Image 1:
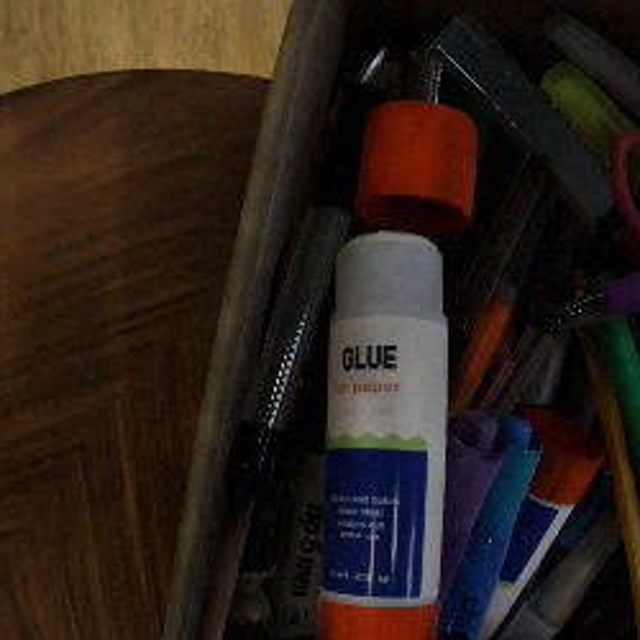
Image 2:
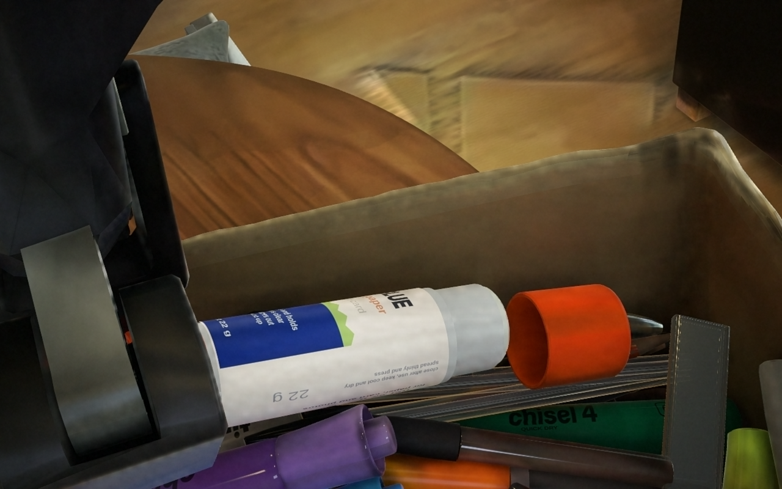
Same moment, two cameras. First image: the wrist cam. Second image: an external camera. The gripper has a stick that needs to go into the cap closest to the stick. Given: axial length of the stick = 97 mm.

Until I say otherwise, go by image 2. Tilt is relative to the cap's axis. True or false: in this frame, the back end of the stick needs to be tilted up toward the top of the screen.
True
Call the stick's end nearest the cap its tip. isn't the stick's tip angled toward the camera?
no
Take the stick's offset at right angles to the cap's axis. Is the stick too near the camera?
No
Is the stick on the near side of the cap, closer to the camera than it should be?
No
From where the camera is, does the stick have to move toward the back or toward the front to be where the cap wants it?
front
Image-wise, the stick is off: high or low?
High
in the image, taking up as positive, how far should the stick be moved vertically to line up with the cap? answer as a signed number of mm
-5 mm
